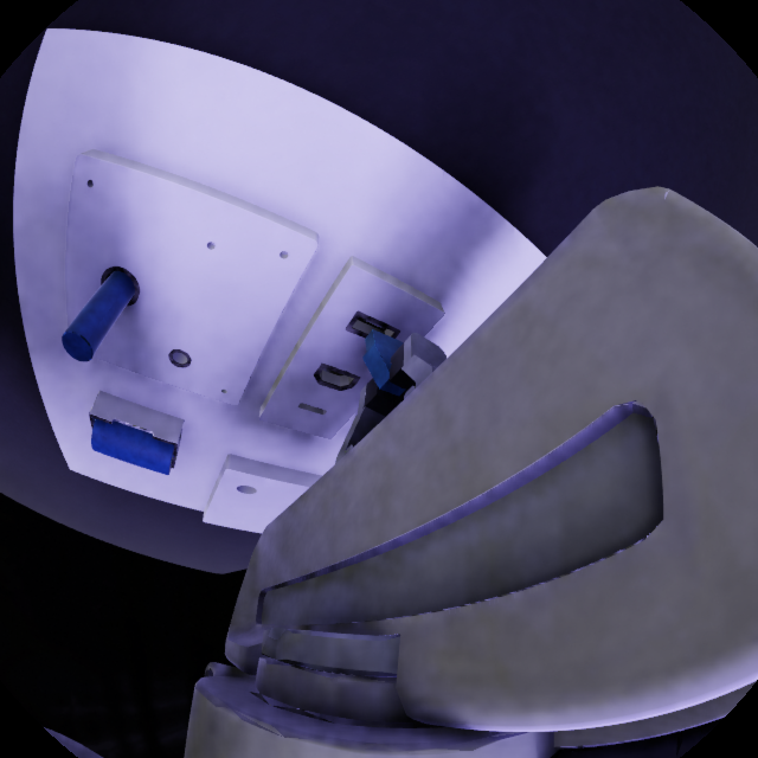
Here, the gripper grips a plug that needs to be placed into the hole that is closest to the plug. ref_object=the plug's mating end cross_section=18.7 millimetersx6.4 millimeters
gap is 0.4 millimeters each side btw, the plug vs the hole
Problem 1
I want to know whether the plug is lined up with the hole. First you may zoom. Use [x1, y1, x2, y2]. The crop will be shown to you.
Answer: [320, 290, 440, 410]
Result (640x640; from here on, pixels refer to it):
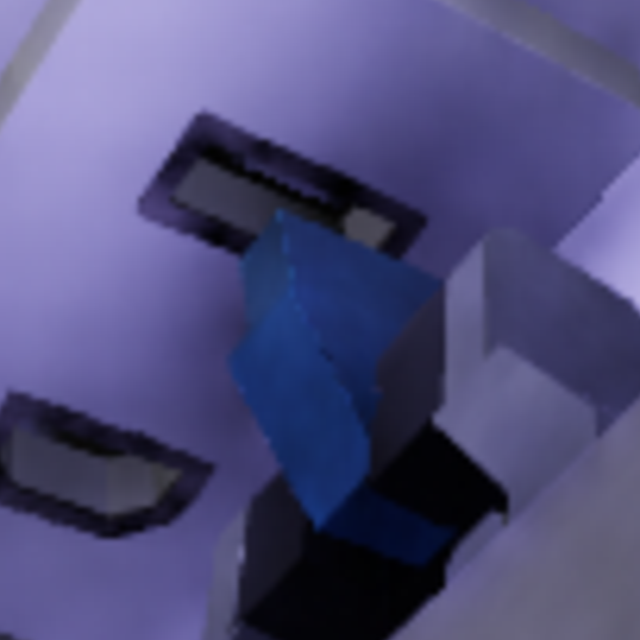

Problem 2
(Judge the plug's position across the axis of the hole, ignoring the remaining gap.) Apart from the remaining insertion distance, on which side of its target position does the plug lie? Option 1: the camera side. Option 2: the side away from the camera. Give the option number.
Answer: 2

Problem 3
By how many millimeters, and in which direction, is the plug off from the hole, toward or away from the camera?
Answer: 1.4 mm away from the camera

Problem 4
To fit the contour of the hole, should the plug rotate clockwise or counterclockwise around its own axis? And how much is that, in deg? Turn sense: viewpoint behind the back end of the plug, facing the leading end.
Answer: 0.2 degrees clockwise

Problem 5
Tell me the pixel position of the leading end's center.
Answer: (351, 274)

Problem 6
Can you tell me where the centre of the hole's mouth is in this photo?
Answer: (284, 213)

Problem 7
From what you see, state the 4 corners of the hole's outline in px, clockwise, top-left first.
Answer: (211, 140), (399, 225), (352, 282), (166, 202)

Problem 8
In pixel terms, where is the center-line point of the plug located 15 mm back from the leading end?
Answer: (378, 400)

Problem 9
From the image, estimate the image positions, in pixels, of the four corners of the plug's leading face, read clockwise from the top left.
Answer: (279, 208), (461, 287), (418, 336), (238, 262)

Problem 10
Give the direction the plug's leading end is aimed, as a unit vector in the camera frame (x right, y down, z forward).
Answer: [-0.12, -0.73, 0.67]

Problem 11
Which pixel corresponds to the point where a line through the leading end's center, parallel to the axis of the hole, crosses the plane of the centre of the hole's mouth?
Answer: (340, 216)
